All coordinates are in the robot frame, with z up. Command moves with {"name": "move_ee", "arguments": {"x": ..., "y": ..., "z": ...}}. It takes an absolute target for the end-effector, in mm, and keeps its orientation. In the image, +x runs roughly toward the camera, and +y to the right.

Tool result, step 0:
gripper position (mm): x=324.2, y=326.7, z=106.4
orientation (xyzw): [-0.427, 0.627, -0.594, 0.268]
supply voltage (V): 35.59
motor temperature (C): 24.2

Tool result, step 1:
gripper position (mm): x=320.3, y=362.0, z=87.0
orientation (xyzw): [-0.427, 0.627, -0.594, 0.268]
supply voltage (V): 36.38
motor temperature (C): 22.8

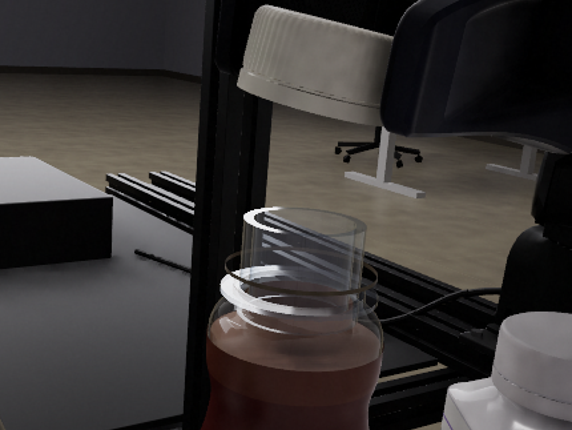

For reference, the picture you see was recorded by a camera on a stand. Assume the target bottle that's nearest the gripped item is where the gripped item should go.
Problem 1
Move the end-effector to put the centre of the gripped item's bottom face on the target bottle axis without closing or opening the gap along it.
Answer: {"name": "move_ee", "arguments": {"x": 320.2, "y": 362.2, "z": 87.0}}

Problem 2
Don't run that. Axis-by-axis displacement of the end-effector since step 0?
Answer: x=-3.9, y=35.3, z=-19.4
